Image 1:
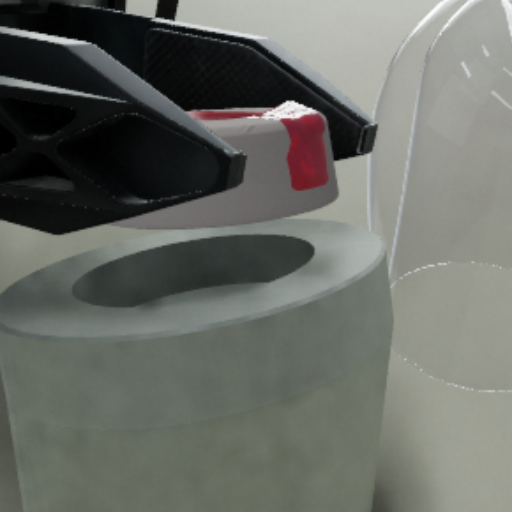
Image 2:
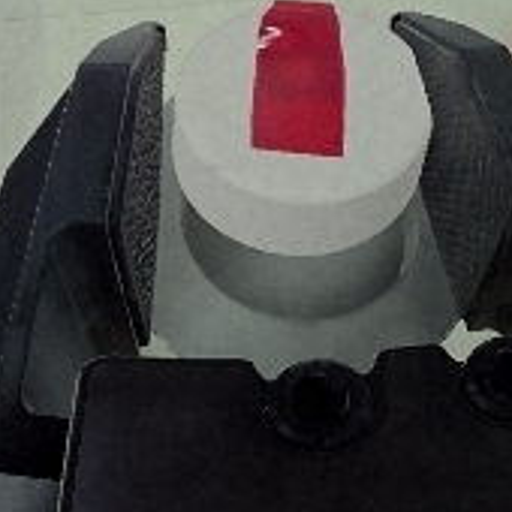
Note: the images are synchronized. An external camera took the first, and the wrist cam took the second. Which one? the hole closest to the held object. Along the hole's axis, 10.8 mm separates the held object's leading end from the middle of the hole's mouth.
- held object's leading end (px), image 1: [220, 203]
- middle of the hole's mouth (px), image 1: [196, 266]
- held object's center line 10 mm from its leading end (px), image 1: [215, 145]
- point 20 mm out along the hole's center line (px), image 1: [178, 153]
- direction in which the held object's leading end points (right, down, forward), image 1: [0.04, 0.98, 0.18]
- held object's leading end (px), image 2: [299, 143]
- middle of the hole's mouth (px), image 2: [302, 206]
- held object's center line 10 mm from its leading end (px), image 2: [304, 105]
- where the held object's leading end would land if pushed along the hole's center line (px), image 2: [291, 177]
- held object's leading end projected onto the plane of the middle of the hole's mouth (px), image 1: [230, 264]

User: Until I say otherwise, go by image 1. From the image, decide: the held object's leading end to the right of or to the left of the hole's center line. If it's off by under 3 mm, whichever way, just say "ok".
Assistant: right

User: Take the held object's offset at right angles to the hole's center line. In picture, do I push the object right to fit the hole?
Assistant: No

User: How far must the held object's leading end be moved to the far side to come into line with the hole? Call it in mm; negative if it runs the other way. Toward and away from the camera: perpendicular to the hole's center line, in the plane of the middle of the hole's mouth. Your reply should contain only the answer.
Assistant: 2.5

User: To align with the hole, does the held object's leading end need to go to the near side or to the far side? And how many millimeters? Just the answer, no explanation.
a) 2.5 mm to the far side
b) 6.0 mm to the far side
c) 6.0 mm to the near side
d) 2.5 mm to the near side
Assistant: a

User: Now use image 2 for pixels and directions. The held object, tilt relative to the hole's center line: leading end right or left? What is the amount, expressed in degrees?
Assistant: right, 3°

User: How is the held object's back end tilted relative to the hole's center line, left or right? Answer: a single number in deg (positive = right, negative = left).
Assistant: -3
